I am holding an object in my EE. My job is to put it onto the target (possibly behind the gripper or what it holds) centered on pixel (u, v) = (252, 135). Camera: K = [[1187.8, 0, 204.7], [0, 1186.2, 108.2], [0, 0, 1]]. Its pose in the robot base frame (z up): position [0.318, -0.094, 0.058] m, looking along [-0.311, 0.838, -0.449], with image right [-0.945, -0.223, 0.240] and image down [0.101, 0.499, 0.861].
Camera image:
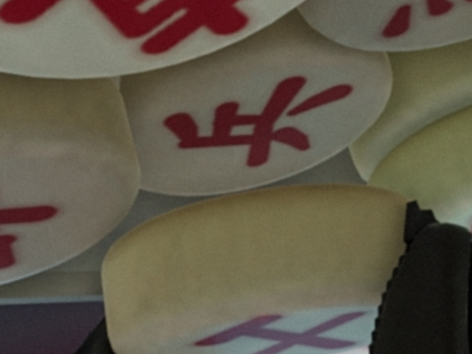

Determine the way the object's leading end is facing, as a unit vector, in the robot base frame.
[-0.07, -0.12, -0.99]

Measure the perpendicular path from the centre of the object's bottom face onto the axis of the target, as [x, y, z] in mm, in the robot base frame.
[-2.5, 2.1, 0.0]

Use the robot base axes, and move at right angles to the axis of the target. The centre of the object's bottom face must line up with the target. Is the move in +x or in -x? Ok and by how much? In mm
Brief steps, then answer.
Move right ≈ 1.5 mm, along [-0.93, -0.37, 0.00]
Move away from the camera ≈ 2.9 mm, along [-0.37, 0.93, 0.00]
x: 1.5 × -0.93 + 2.9 × -0.37 = -2.5 mm
So: -x, 2.5 mm

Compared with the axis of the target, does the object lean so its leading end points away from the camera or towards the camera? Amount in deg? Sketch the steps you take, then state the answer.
Leading end at [261, 230]
10 mm back along its center line: [281, 352]
If it were straight, that would be at [294, 347]
The difference has a component of 2.8 px away from the camera
At about 3.29 px/mm, that's 2.8 / 3.29 = 0.9 mm
Its back end leans asin(0.9 / 10) = 5° that way, so its leading end points towards the camera
So: towards, 5 degrees

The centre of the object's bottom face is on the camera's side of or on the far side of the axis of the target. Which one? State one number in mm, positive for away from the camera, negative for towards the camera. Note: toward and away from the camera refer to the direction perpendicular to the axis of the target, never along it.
-2.9

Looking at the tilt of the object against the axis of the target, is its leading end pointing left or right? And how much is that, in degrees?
right, 7 degrees

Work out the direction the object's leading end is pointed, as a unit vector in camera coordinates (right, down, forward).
[-0.14, -0.92, 0.36]

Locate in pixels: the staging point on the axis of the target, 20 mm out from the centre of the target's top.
[317, 353]

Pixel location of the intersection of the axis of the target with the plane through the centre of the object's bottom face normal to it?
[282, 236]

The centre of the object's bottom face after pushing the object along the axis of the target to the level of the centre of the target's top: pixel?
[231, 126]
